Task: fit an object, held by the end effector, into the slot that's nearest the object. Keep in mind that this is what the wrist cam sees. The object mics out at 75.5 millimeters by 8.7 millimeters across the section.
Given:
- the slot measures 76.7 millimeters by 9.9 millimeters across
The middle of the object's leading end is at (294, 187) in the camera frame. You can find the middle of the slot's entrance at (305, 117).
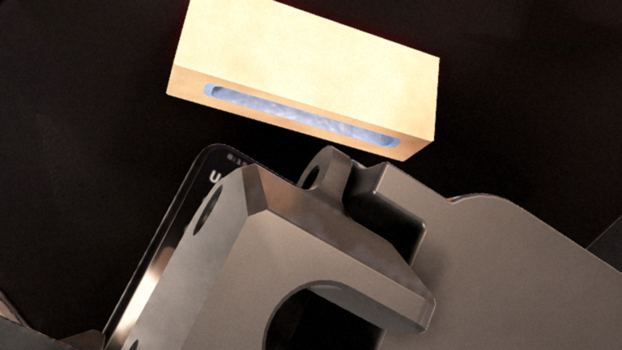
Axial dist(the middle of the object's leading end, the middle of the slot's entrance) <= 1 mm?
no
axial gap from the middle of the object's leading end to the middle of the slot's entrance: 30 mm
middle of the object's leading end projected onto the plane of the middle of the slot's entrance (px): (305, 118)
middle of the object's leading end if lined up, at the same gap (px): (294, 187)
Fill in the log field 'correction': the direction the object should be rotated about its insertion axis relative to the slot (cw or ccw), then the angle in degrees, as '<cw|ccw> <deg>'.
ccw 6
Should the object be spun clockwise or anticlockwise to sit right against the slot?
anticlockwise
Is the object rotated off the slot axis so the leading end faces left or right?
right
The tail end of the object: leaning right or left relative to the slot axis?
left
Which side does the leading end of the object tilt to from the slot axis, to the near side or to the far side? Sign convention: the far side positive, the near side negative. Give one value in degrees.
10
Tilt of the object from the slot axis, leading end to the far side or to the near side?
far side
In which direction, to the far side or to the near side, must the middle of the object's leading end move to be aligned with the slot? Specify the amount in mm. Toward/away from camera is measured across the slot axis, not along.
0 mm
